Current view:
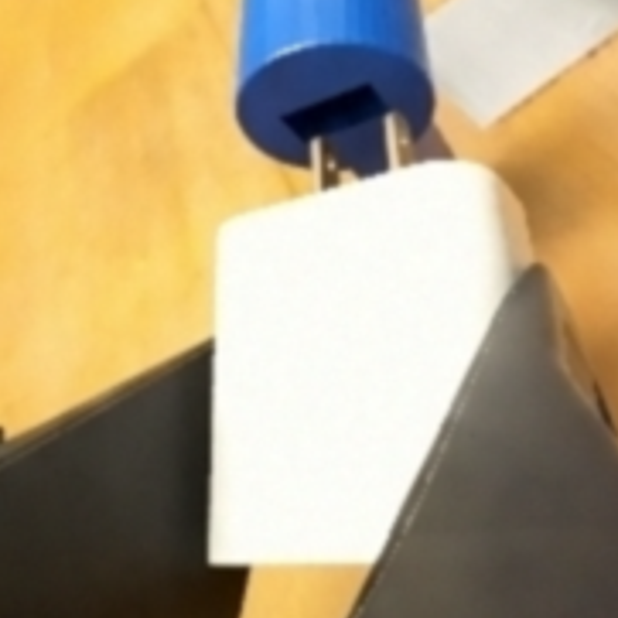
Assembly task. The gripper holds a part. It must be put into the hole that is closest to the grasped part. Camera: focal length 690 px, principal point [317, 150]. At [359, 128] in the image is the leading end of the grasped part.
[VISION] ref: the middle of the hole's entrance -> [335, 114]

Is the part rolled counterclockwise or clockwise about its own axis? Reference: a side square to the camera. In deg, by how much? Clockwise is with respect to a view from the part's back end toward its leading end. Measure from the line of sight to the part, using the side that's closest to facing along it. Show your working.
Across its leading end, its midline runs from [320, 141] to [401, 114]
Square to the camera, that would run from [314, 132] to [405, 124]
So it's rolled about 25° counterclockwise
Answer: Counterclockwise, 25 deg
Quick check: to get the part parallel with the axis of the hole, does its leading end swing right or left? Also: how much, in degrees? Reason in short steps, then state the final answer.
Leading end at [359, 128]
50 mm back along its center line: [389, 483]
If it were straight, that would be at [383, 475]
The difference has a component of 6.8 px right
At about 8.56 px/mm, that's 6.8 / 8.56 = 0.8 mm
Its back end leans asin(0.8 / 50) = 1° that way, so its leading end points left
Answer: Right, 1 deg
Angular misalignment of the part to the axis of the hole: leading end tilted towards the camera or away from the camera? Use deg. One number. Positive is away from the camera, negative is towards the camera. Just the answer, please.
-9
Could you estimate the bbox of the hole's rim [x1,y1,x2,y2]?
[279, 82, 391, 143]
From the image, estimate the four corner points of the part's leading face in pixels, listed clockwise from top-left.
[310, 133], [392, 106], [409, 123], [330, 148]
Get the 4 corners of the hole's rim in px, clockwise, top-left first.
[279, 116], [369, 82], [391, 112], [304, 143]
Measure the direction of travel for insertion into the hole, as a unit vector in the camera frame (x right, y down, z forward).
[-0.02, -0.80, 0.60]
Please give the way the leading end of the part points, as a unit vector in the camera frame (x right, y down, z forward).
[-0.04, -0.88, 0.48]
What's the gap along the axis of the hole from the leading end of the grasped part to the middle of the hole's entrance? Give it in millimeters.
3.3 mm
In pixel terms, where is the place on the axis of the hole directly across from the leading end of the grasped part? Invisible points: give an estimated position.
[335, 130]
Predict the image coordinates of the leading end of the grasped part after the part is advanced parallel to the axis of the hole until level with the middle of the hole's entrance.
[358, 112]
